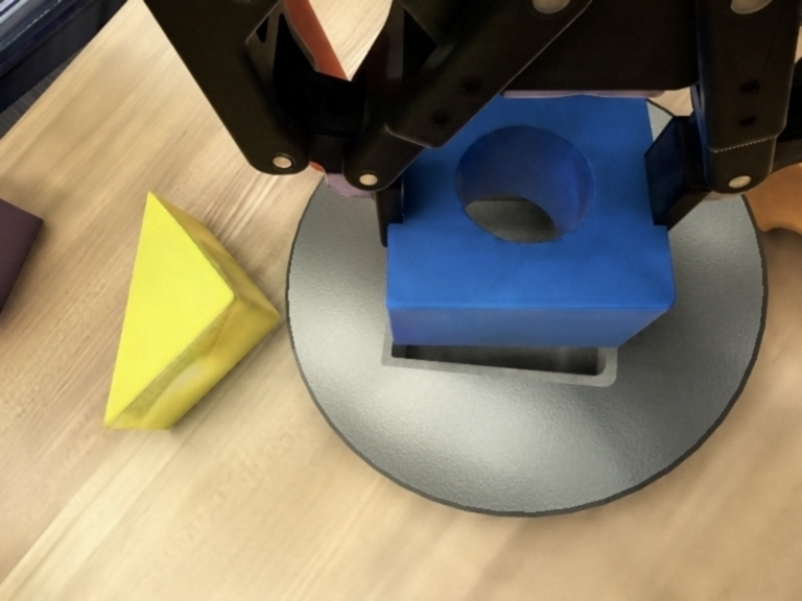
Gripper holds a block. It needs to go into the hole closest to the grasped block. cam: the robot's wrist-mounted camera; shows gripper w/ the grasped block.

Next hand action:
Swing the block's rear end 11 degrees left and 3 degrees to the near side, pivoting on its leading end. Roll it 7 degrees clockwise, as seen from its rear end. Shift the block 2 mm left and 3 mm to the near side. Then push it straight in.

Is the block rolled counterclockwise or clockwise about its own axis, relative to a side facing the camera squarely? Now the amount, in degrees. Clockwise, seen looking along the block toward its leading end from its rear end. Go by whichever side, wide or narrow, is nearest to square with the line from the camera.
counterclockwise, 20 degrees
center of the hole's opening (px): (501, 265)
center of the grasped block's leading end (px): (503, 241)
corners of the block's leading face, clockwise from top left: (398, 150), (601, 149), (627, 348), (392, 345)
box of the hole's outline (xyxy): [390, 174, 611, 377]
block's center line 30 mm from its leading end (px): (519, 196)
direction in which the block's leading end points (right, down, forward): [0.04, 0.33, 0.94]
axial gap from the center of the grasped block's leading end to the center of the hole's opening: 15 mm
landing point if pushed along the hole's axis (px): (505, 256)
